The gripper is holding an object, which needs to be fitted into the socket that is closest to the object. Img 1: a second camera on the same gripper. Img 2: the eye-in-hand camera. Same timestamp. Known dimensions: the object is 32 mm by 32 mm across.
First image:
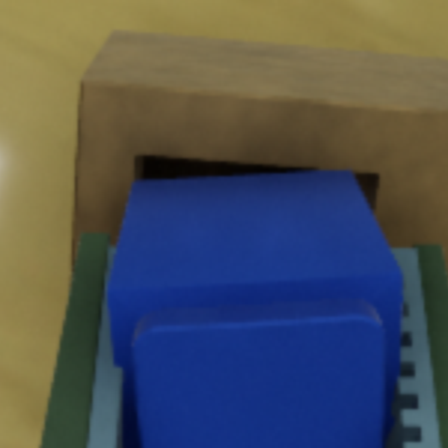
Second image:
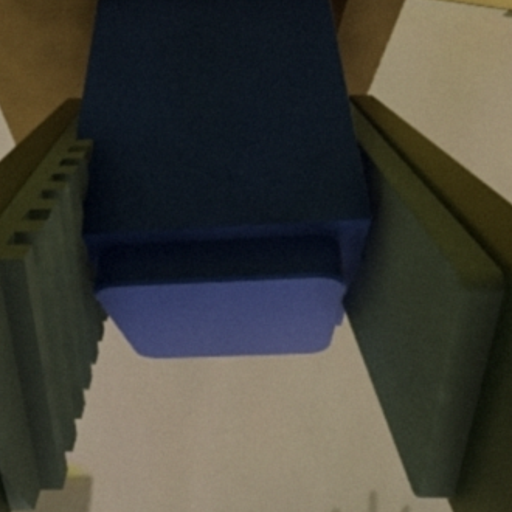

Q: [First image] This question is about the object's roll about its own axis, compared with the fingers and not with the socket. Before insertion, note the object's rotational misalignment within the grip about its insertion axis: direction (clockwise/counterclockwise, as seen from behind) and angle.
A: Counterclockwise, 6°
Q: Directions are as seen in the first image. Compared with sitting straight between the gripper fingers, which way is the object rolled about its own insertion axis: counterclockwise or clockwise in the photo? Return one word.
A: counterclockwise
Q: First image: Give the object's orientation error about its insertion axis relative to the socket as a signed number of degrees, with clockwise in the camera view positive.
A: -8°
